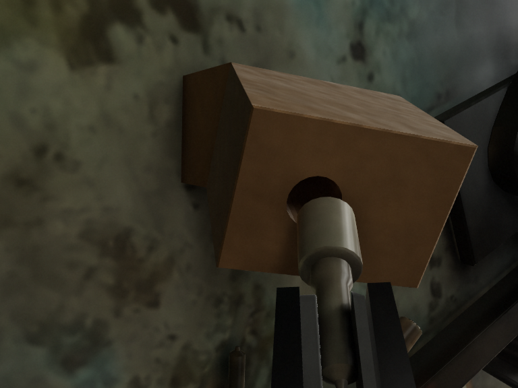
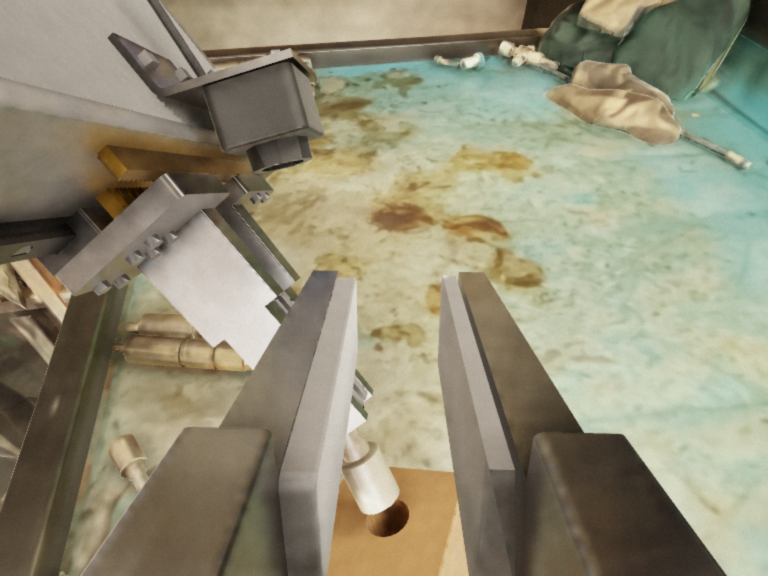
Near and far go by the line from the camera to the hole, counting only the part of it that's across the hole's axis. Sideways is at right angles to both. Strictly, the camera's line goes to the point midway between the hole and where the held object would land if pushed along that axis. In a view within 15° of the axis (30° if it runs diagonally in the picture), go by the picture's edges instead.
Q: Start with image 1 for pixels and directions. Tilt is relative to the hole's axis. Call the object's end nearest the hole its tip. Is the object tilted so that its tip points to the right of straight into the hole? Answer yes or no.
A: yes
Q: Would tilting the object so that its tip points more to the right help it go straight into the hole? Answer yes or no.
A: no
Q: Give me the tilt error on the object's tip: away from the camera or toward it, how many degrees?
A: Toward the camera, 6°
